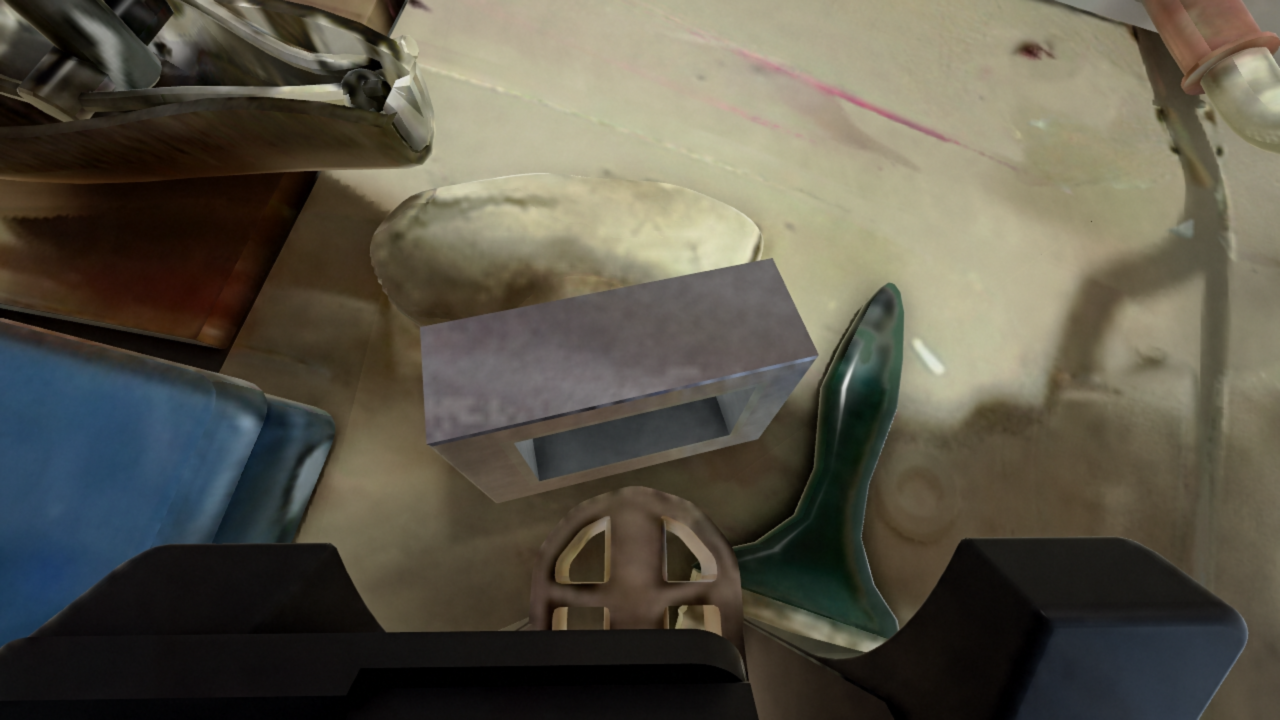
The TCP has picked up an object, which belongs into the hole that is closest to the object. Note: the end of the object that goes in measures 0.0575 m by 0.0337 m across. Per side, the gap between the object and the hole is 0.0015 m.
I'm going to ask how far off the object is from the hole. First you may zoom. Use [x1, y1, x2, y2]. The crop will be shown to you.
[450, 310, 840, 700]
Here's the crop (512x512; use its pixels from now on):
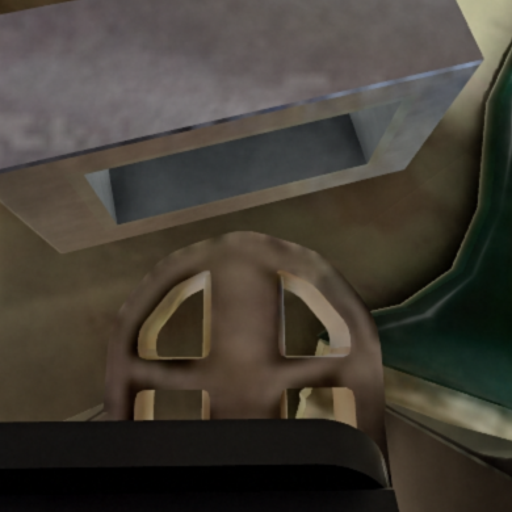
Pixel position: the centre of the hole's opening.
[246, 168]
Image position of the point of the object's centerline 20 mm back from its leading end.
[243, 328]
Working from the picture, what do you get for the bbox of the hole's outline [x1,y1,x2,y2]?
[83, 100, 402, 225]
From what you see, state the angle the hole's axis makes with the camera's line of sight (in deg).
72
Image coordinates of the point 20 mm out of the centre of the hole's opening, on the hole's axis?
[271, 263]
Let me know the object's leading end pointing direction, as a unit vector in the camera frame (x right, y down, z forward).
[-0.01, -0.91, 0.41]
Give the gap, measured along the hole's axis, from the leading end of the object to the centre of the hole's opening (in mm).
8
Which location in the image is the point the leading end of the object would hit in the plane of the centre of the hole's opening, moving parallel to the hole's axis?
[235, 213]
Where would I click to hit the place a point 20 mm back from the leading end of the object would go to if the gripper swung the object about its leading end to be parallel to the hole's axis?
[263, 325]
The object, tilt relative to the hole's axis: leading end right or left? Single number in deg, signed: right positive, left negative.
14
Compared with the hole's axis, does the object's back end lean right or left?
Left
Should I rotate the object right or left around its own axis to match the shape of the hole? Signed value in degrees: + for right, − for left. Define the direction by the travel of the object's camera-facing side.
1
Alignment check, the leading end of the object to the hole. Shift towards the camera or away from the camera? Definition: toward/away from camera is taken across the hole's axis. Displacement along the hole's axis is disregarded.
Towards
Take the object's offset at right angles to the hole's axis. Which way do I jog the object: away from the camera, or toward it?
toward
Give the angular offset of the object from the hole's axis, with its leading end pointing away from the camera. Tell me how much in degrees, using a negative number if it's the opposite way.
-3
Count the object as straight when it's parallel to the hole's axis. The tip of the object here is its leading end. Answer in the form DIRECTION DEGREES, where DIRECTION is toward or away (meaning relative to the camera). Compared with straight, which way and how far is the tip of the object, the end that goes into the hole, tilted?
toward 3
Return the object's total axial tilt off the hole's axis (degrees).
14
